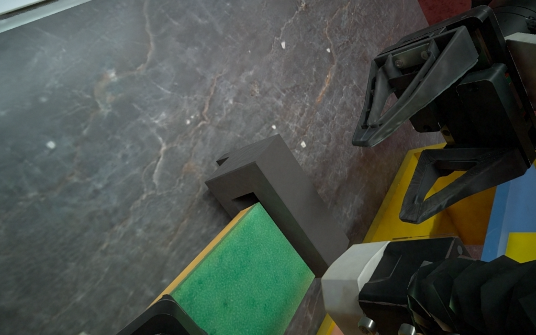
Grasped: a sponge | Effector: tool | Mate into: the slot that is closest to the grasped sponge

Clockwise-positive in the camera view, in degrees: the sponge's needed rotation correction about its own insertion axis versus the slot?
7°

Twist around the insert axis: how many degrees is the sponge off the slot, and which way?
7°, counterclockwise

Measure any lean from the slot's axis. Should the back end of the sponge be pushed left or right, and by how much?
Right, 5°

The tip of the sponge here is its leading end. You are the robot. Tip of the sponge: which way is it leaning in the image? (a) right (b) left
a
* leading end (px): [277, 242]
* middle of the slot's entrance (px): [268, 231]
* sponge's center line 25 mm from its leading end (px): [260, 267]
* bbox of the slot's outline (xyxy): [230, 191, 305, 266]
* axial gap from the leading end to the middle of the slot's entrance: 4.7 mm
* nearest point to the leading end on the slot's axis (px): [265, 236]
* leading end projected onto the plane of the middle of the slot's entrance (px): [280, 237]
